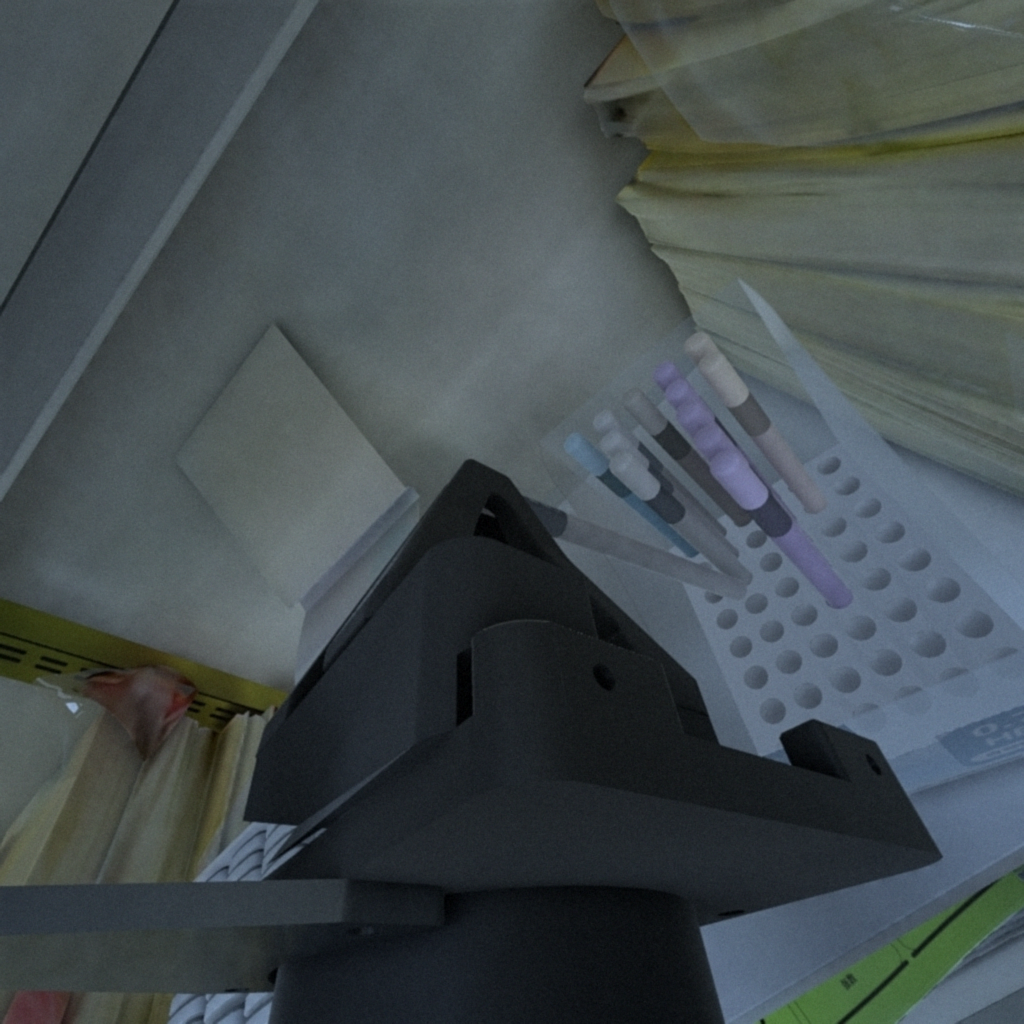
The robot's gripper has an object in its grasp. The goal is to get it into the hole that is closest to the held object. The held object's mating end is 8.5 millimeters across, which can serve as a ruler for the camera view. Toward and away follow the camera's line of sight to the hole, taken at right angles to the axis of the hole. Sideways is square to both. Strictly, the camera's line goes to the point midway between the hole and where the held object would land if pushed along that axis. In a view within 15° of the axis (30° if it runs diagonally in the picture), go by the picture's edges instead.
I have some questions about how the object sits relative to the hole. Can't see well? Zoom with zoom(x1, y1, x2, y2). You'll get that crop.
zoom(700, 530, 800, 630)
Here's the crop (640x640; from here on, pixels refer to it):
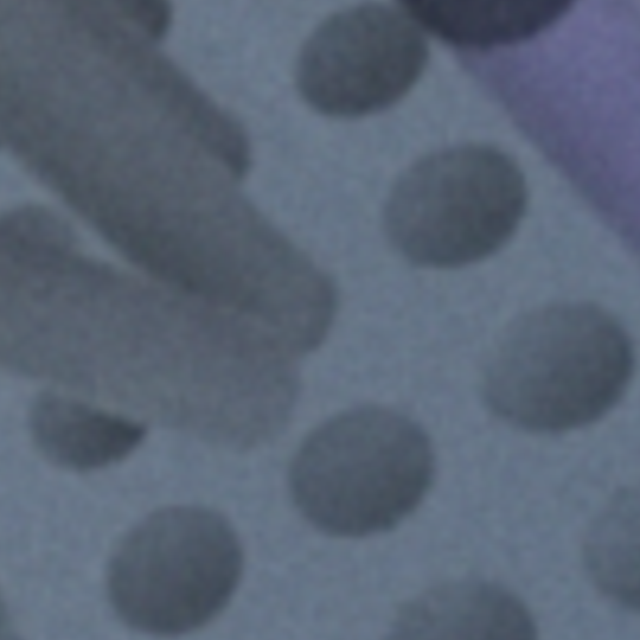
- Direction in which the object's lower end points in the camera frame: [0.80, 0.29, 0.53]
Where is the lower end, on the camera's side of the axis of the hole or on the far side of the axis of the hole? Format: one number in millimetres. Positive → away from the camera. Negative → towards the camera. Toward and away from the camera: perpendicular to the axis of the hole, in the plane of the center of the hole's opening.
2.2
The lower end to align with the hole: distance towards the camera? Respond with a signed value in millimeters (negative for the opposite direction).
2.2
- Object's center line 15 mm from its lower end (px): [110, 338]
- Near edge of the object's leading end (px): [296, 431]
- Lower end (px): [249, 389]
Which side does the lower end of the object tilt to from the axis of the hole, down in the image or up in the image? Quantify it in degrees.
13° up
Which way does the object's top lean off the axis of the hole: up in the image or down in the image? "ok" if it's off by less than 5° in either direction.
Down
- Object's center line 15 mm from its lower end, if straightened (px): [139, 291]
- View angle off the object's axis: 33°
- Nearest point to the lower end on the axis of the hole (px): [282, 401]
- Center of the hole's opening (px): [356, 468]
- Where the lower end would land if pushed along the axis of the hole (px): [323, 456]
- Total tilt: 13°
